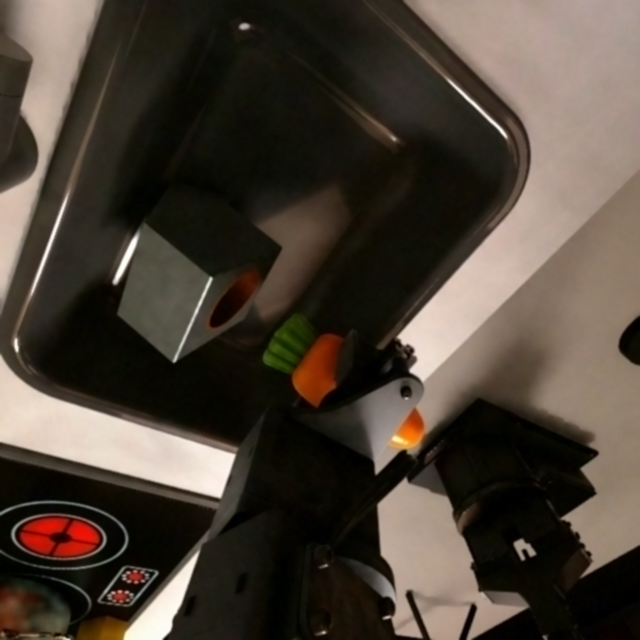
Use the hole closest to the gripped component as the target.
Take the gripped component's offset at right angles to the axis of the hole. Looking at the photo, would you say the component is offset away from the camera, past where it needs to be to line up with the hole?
Yes
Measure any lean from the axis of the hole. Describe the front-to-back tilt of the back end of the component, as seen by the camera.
Leaning away from the camera
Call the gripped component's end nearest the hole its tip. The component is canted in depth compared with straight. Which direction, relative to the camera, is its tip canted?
Toward the camera
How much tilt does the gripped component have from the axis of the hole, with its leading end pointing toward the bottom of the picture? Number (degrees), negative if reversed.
3
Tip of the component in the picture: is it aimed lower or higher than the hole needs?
lower
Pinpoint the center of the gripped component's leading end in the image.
(275, 332)
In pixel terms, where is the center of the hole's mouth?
(235, 300)
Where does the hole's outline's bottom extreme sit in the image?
(211, 327)
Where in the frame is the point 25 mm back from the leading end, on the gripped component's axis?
(314, 360)
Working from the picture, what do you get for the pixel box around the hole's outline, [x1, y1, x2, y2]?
[209, 271, 258, 327]
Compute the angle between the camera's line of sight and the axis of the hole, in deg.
72
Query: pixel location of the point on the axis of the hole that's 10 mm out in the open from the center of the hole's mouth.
(249, 312)
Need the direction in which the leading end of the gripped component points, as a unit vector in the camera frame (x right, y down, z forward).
[-0.81, -0.59, 0.05]
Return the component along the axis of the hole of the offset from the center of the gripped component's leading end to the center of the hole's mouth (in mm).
26.2
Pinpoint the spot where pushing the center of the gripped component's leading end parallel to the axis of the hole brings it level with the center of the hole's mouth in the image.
(237, 301)
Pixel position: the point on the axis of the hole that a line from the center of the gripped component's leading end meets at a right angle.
(273, 331)
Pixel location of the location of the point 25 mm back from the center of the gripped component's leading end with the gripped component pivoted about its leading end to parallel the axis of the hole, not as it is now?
(312, 362)
